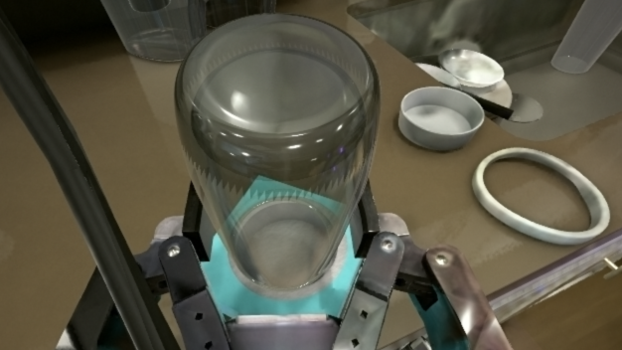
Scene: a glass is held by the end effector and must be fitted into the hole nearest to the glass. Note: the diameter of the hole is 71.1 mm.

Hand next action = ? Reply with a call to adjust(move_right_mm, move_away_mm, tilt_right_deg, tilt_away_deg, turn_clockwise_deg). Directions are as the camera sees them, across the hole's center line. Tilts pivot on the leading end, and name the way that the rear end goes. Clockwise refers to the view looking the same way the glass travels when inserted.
adjust(3.0, 10.7, -3, 9, 0)

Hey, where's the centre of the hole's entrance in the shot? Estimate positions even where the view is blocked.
(287, 242)

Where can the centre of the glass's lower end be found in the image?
(282, 241)

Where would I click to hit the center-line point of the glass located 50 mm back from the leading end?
(281, 202)

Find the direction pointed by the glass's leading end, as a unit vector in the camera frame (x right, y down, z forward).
[-0.01, 0.47, 0.88]

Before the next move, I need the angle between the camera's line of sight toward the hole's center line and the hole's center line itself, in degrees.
31°

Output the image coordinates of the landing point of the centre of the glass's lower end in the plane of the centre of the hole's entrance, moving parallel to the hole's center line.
(284, 256)

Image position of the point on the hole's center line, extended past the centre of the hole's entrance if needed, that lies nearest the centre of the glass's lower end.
(285, 227)

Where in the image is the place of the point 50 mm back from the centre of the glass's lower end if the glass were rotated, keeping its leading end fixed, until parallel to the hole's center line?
(275, 190)
